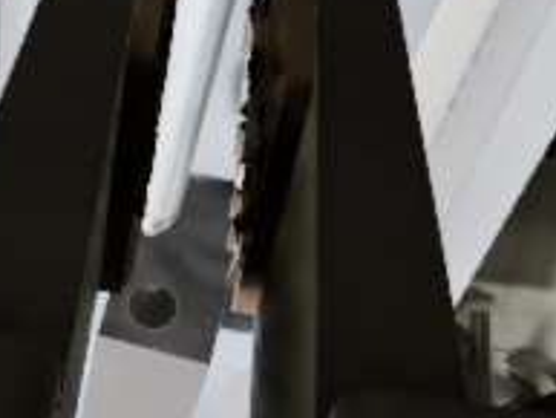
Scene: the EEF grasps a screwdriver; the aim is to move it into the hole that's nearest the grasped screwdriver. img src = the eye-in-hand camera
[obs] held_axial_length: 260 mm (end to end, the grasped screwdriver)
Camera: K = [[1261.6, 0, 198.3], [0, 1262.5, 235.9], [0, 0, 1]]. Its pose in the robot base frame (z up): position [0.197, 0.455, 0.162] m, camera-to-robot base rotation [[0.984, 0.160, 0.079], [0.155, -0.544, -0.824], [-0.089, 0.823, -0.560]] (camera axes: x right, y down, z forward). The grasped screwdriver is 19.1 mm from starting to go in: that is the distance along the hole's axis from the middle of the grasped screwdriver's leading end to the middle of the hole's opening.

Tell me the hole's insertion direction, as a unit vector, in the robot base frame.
[0.00, -1.00, 0.00]
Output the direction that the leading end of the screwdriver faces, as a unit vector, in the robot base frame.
[0.01, -0.98, -0.18]
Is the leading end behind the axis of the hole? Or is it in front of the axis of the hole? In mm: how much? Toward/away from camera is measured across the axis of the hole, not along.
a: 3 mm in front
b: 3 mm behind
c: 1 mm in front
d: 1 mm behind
b
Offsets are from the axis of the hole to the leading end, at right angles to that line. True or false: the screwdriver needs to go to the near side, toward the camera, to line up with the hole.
True
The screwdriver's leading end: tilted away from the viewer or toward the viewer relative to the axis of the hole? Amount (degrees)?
Away, 10.6°
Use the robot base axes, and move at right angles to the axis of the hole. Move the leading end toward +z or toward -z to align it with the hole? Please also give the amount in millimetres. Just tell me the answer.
+z, 3 mm
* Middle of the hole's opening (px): [152, 306]
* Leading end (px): [150, 229]
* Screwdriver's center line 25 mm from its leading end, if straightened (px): [170, 138]
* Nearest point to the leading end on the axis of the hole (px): [167, 248]
